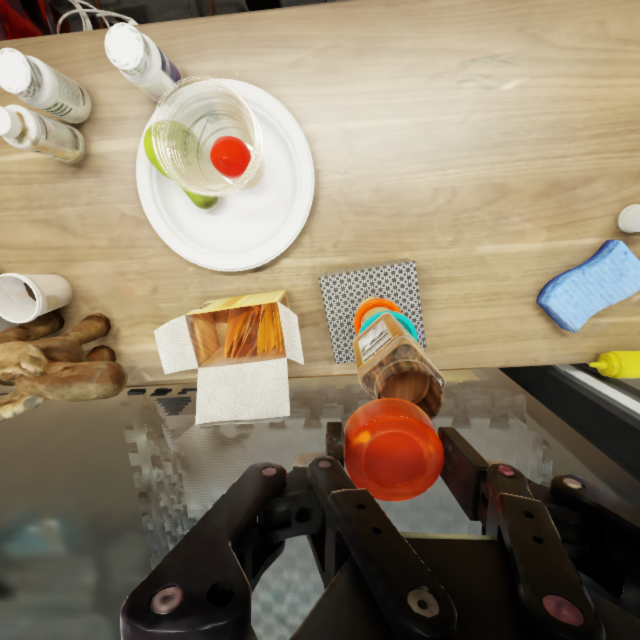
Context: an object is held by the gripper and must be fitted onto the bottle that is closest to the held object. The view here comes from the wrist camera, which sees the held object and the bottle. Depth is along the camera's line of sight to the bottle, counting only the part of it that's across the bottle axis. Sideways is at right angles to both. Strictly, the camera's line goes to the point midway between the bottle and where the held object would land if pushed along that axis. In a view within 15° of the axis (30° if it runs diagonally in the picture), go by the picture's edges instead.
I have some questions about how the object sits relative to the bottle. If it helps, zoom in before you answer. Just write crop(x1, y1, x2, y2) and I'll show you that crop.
crop(240, 320, 450, 530)
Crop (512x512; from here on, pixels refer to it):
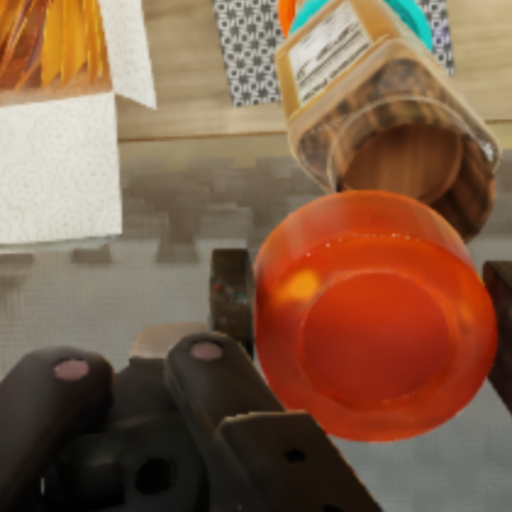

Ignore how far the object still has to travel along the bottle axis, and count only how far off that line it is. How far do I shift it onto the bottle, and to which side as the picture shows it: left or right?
18 mm to the right
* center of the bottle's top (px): (414, 191)
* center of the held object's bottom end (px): (361, 292)
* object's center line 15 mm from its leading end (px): (376, 341)
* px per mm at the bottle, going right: 4.3
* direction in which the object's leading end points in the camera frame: [0.02, -0.23, 0.97]
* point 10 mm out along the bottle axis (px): (424, 212)
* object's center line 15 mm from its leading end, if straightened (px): (375, 341)
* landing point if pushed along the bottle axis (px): (339, 209)
